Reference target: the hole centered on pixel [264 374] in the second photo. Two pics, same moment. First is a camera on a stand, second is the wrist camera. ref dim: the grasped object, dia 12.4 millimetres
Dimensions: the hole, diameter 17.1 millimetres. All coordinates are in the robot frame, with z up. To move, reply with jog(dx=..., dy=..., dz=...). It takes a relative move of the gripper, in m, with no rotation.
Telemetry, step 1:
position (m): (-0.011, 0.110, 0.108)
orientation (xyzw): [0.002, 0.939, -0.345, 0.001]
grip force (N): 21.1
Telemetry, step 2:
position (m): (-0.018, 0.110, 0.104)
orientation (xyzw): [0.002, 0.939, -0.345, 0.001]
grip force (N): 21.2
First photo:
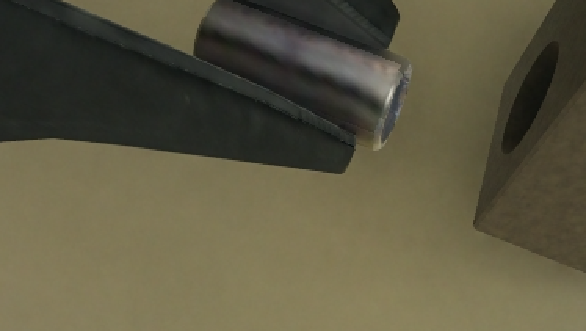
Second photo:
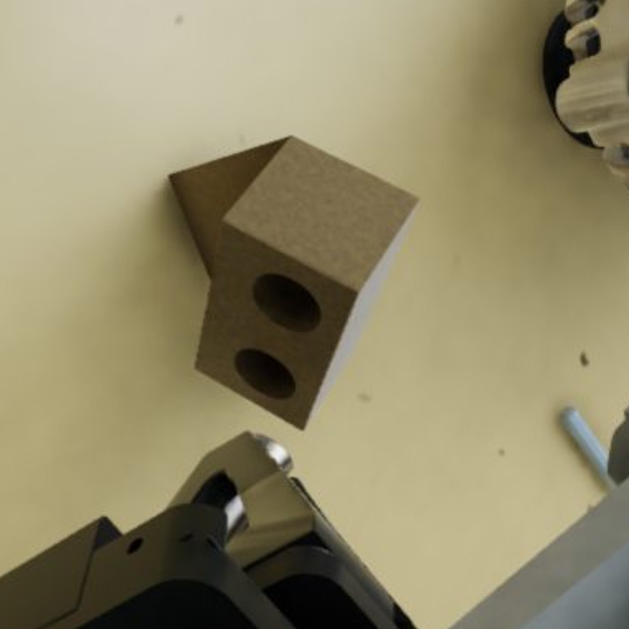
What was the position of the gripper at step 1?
(-0.011, 0.110, 0.108)
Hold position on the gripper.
jog(dx=0.000, dy=0.000, dz=0.000)
